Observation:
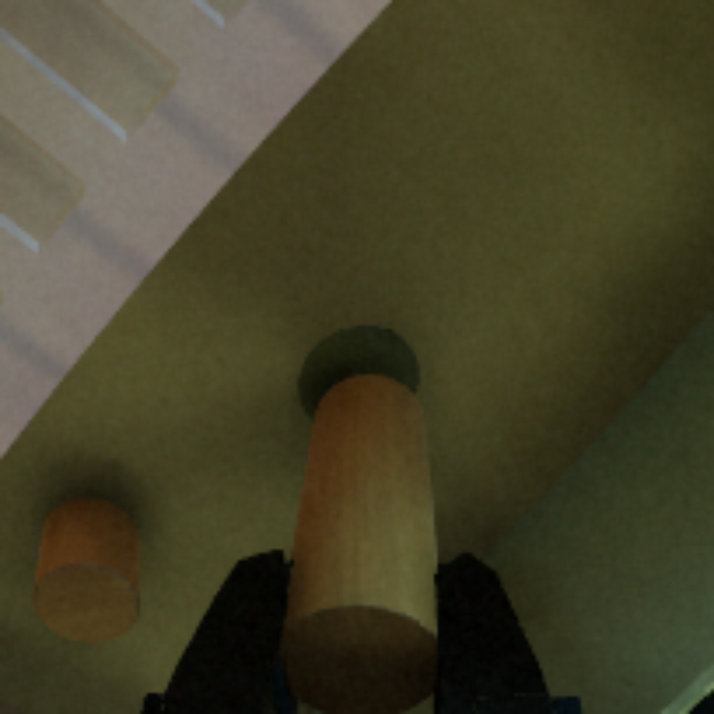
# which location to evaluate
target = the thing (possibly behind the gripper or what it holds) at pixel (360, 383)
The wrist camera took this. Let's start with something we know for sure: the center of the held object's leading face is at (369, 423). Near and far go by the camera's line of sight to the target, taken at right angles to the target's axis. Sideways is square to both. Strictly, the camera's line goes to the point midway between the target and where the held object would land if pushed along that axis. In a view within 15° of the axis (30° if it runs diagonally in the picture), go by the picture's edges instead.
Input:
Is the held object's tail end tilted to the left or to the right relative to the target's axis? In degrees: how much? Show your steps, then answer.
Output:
Leading end at (369, 423)
50 mm back along its center line: (365, 535)
If it were straight, that would be at (427, 535)
The difference has a component of 54.3 px to the left
At about 4.74 px/mm, that's 54.3 / 4.74 = 11.5 mm
Its tail end leans asin(11.5 / 50) = 13° that way, so its leading end points to the right
So: Left, 13 degrees
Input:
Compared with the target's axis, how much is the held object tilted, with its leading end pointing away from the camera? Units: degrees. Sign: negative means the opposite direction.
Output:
+7
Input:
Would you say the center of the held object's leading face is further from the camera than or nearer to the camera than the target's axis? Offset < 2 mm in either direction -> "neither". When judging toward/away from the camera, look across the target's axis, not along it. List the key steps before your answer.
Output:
Leading end at (369, 423), target at (360, 383)
Gap along the axis ≈ 10.8 mm
Pushed straight on, it lands at (360, 404)
Its miss has a component of 18.7 px further from the camera
Scale that way ≈ 3.13 px/mm
Offset = 18.7 / 3.13 = 6.0 mm
So: Further
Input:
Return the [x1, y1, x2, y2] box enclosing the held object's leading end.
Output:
[314, 373, 424, 469]
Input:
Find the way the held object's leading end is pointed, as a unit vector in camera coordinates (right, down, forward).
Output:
[0.00, -0.29, 0.96]
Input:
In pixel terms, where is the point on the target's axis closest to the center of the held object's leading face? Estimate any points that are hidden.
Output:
(369, 401)
